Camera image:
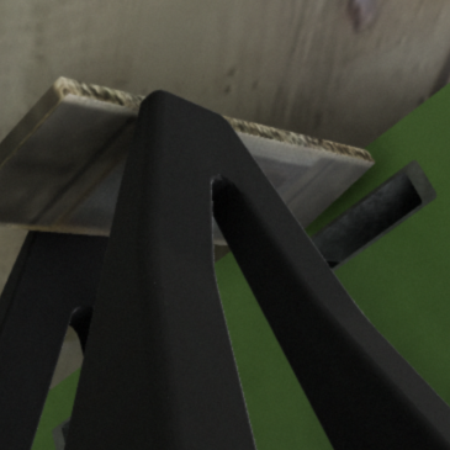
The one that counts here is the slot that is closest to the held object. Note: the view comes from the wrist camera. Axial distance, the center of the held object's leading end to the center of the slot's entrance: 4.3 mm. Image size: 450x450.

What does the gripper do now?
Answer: Roll the held object 5° clockwise, as seen from its rear end. Move the held object 4.5 mm toward the bottom of the picture and 4.7 mm to the near side. Then guide it straight in.
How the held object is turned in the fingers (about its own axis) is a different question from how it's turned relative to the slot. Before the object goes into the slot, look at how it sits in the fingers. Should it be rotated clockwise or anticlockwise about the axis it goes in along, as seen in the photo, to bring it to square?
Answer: It should be rotated clockwise.
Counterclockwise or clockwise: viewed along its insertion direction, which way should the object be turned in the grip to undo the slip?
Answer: It should be turned clockwise in the grip.
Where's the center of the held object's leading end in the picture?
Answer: x=324, y=200
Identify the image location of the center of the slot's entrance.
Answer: x=354, y=230
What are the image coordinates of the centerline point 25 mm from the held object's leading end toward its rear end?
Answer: x=250, y=189
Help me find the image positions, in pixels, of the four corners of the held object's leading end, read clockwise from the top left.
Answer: x=274, y=236, x=367, y=149, x=376, y=162, x=282, y=250
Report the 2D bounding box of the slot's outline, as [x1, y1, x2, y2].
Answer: [290, 170, 423, 288]
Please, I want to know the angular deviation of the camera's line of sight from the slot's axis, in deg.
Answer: 30
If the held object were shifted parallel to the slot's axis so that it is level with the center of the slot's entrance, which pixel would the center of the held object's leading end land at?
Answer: x=335, y=202
